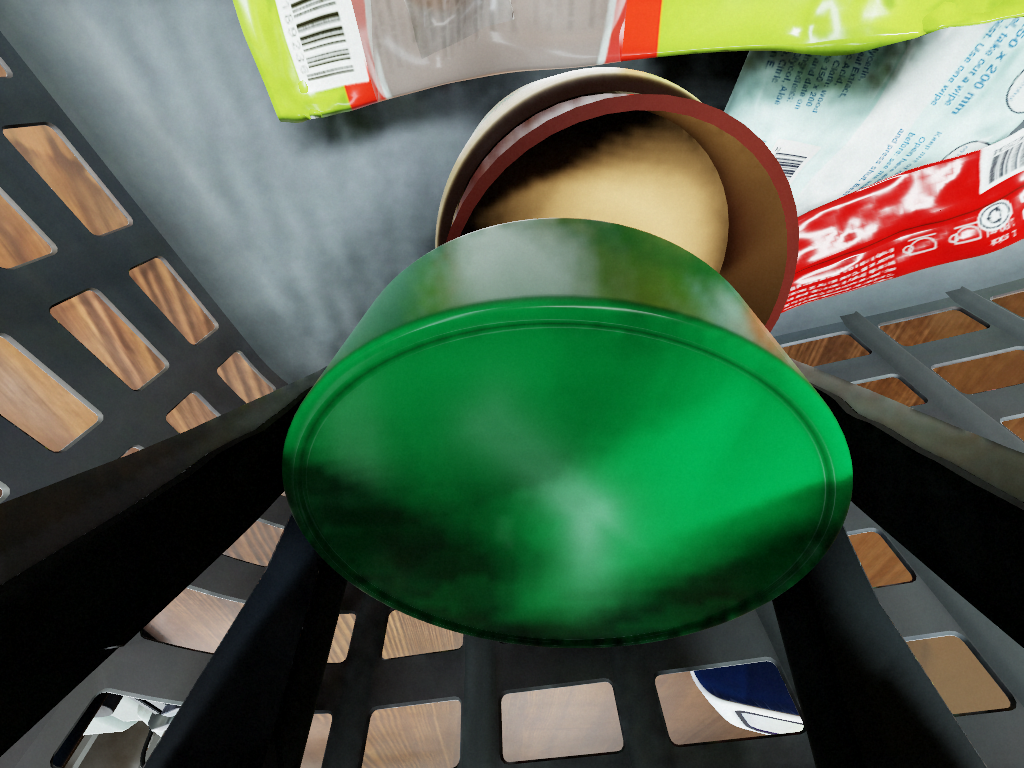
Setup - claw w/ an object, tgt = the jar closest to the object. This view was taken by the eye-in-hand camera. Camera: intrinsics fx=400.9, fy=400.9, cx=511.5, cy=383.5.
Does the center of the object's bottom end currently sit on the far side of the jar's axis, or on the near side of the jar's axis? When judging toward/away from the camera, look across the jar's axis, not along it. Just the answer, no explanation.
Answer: far side
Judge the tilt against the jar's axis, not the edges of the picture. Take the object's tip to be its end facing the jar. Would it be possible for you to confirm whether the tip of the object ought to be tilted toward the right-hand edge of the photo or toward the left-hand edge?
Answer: It ought to be tilted toward the left-hand edge.
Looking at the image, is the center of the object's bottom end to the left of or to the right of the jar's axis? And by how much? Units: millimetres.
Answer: 15.8 mm left
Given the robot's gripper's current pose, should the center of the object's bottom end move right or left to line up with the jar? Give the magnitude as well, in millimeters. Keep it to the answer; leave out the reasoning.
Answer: 15.8 mm right
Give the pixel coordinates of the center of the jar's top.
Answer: x=613, y=308
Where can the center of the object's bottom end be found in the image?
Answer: x=549, y=426
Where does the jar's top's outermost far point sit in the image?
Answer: x=640, y=429
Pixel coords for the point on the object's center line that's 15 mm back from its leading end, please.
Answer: x=548, y=502
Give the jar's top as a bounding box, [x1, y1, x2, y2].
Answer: [439, 92, 797, 435]
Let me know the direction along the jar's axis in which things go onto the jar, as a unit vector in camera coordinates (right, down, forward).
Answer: [-0.03, -0.59, 0.81]
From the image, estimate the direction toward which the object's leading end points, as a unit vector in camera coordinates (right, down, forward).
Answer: [0.07, -0.60, 0.79]
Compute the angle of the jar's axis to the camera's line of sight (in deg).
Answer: 30
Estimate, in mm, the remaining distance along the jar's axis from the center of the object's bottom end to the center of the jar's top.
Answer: 12.8 mm
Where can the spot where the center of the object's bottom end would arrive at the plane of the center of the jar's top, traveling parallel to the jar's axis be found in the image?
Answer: x=541, y=380
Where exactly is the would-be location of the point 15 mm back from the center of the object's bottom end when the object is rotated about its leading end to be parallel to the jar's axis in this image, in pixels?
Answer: x=560, y=501
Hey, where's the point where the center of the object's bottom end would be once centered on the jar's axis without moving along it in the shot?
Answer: x=634, y=347
